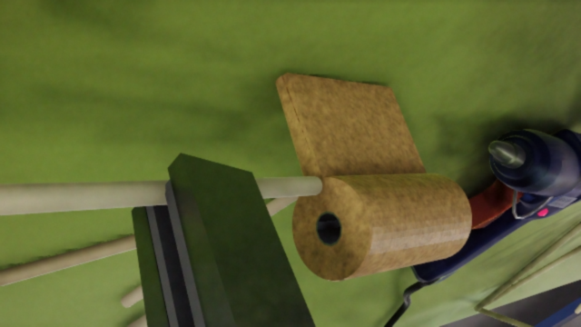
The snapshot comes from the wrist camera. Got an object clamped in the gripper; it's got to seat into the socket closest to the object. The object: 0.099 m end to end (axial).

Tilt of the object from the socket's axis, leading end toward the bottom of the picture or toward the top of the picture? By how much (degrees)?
0 deg
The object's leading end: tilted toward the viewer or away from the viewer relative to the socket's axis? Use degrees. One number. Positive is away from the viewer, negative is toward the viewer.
6
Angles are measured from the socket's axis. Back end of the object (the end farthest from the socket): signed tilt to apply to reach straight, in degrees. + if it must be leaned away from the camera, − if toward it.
6°
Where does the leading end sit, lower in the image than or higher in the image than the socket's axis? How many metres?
0.0098 m higher
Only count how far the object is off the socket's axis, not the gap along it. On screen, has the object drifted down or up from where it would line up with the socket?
Up
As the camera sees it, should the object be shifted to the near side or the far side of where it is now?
the near side
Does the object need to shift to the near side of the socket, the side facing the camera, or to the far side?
near
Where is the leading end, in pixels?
(316, 185)
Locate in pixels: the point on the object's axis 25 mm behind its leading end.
(240, 189)
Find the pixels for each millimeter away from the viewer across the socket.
3.3
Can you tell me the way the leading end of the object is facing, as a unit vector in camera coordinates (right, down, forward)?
[0.62, 0.00, 0.78]
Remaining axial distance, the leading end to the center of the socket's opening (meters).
0.0017 m
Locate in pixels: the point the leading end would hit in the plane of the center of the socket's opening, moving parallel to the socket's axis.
(321, 185)
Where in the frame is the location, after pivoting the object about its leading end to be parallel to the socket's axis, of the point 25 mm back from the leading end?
(230, 189)
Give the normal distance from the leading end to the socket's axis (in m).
0.0099
